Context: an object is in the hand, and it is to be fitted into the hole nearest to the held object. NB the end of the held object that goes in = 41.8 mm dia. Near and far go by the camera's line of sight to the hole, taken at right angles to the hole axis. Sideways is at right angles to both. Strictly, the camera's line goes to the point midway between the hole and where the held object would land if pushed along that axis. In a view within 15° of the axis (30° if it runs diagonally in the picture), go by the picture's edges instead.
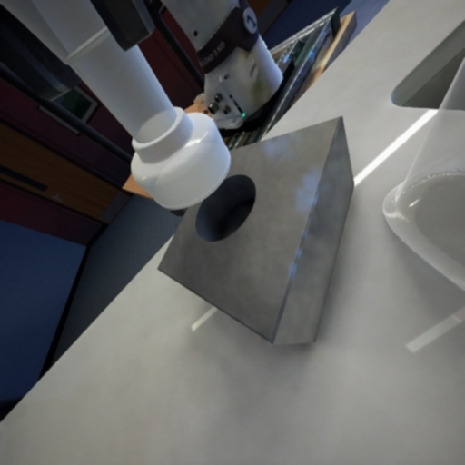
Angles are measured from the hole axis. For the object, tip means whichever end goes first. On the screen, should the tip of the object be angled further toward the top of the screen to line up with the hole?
Yes
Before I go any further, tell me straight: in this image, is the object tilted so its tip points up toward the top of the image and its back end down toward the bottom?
No
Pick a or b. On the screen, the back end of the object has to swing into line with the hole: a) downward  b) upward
a
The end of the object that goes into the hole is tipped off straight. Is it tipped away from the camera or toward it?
away
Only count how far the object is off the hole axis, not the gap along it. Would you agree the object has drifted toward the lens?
No
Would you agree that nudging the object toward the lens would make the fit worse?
No
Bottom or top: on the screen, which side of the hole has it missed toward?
top
